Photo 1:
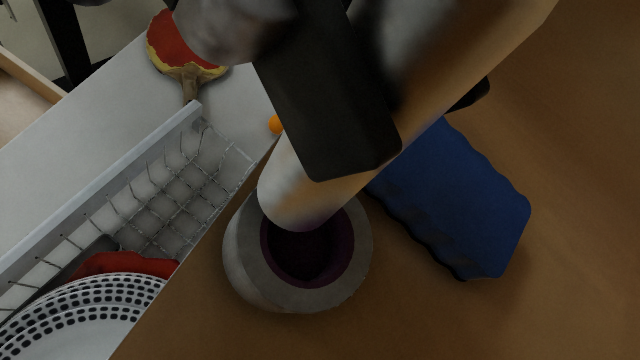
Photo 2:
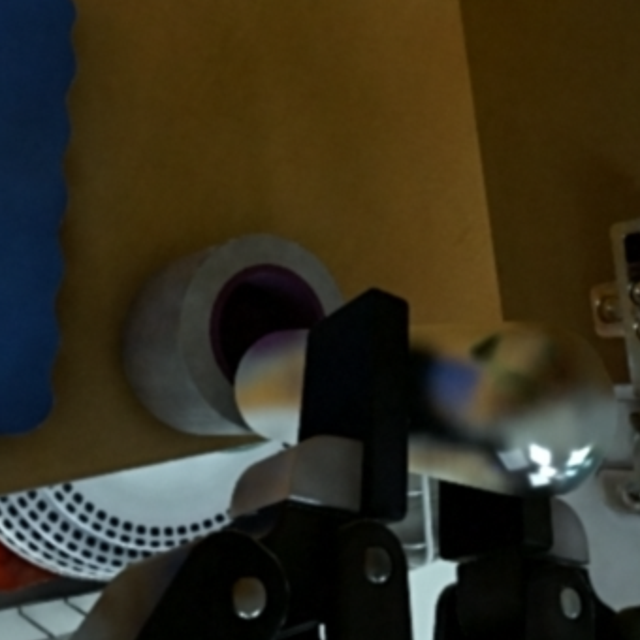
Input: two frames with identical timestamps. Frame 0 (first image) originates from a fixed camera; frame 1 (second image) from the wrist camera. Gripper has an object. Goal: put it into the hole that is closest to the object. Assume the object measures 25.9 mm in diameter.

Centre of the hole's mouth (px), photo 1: [309, 236]
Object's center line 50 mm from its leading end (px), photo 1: [365, 104]
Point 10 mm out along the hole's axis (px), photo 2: [294, 327]
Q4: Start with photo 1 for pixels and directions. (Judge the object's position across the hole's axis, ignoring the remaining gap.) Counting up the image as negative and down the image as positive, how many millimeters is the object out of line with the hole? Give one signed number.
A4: -11.1 mm
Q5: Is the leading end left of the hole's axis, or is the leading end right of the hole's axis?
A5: Left
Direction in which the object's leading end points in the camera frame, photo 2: [-0.57, 0.08, 0.82]
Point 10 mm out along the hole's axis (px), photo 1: [319, 231]
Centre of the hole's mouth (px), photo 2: [272, 331]
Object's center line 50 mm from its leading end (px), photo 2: [403, 396]
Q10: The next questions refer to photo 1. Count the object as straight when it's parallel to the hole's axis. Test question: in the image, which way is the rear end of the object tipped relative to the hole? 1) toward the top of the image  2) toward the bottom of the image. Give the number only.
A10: 1
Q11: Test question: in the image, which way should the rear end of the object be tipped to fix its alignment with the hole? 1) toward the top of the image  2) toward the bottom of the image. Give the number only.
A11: 2
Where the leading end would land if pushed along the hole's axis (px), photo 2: [261, 386]
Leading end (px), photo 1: [294, 195]
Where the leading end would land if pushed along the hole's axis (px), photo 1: [285, 203]
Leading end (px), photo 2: [283, 384]
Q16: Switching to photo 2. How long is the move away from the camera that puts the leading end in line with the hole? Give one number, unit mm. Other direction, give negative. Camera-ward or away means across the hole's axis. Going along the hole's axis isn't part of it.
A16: 5.1
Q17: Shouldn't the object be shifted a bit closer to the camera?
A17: No
